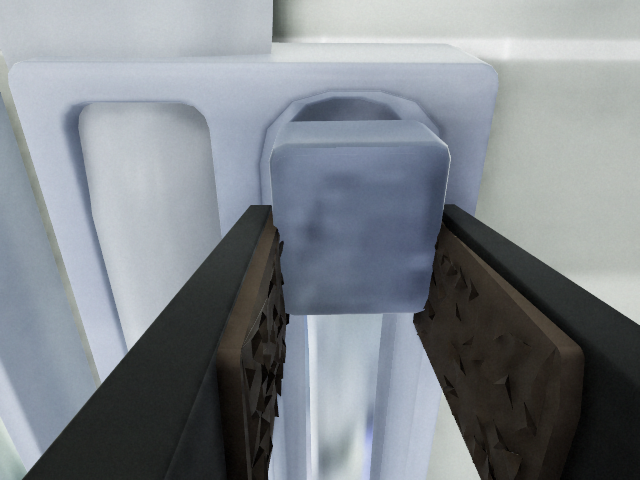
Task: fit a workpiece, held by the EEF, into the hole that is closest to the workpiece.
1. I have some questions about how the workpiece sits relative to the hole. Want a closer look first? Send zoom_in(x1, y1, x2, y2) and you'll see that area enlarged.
zoom_in(140, 0, 510, 370)
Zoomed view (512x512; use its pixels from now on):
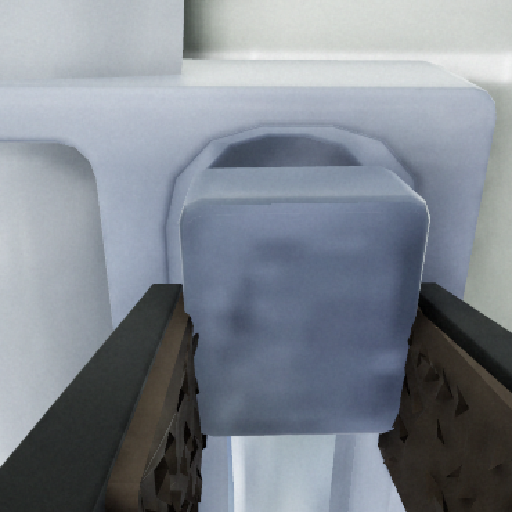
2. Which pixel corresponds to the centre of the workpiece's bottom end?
[289, 276]
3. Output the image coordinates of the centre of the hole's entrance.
[291, 277]
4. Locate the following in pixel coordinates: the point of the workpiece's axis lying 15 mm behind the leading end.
[299, 324]
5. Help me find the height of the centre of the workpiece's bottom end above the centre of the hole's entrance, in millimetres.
3.5 mm
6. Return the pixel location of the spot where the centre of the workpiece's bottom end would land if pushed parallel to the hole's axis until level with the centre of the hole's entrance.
[288, 268]
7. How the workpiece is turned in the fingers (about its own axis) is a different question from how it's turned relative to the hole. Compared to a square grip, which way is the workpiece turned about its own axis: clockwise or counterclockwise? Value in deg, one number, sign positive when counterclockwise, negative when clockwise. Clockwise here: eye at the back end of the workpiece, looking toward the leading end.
0.7
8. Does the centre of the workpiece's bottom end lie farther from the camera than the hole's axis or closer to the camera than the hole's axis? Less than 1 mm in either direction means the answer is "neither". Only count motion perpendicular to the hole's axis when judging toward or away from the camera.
Closer
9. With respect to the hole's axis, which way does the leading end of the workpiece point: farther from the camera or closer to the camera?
Closer
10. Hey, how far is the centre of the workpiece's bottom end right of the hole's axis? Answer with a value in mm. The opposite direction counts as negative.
-0.3
